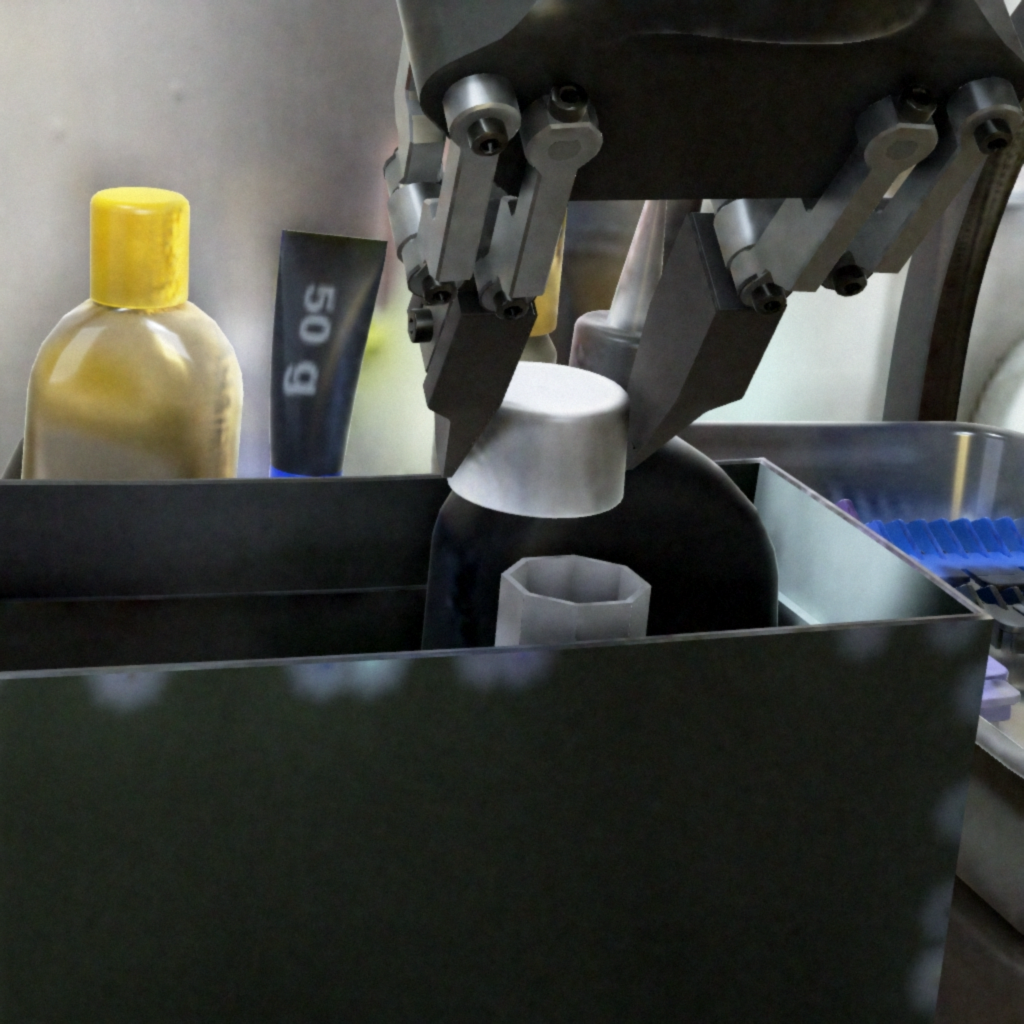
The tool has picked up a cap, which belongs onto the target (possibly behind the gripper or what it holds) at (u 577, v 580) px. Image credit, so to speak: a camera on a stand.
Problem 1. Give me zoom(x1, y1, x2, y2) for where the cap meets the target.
zoom(280, 290, 650, 660)
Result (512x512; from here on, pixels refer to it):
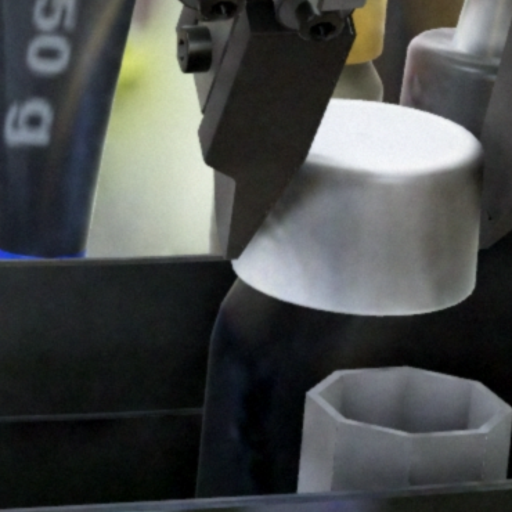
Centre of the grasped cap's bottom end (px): [353, 273]
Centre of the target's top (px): [411, 401]
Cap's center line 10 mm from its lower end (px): [360, 201]
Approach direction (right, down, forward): [-0.09, 0.94, 0.32]
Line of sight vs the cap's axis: 70°
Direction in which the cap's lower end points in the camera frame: [-0.08, 0.93, 0.35]
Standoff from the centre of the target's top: 17.1 mm
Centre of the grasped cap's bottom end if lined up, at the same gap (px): [424, 279]
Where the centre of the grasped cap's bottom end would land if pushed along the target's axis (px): [342, 395]
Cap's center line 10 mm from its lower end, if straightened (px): [360, 200]
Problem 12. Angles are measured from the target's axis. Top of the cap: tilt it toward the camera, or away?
Away
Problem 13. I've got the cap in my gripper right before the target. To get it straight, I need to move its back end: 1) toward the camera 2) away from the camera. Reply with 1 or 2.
2
